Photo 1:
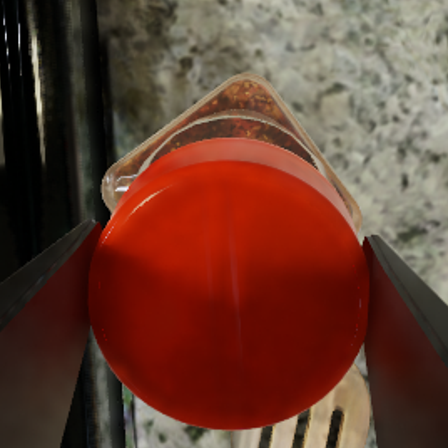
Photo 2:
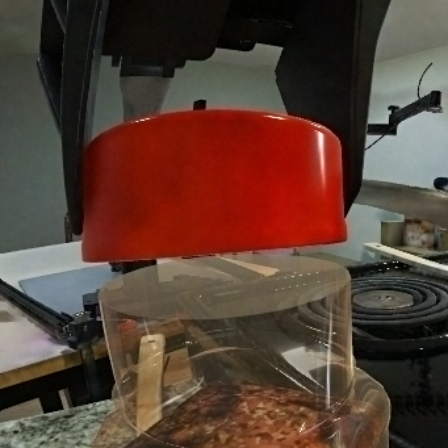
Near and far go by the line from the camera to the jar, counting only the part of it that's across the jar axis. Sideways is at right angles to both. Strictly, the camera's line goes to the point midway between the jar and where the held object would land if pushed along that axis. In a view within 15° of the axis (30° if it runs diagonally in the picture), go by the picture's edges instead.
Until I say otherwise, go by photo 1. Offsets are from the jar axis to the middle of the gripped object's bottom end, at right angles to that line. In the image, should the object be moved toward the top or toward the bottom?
Top
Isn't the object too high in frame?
No
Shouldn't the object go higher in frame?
Yes
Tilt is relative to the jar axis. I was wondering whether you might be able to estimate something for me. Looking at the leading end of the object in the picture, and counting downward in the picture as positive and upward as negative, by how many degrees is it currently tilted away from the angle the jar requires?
-7.8°
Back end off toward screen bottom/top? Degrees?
Toward screen bottom, 7.8°
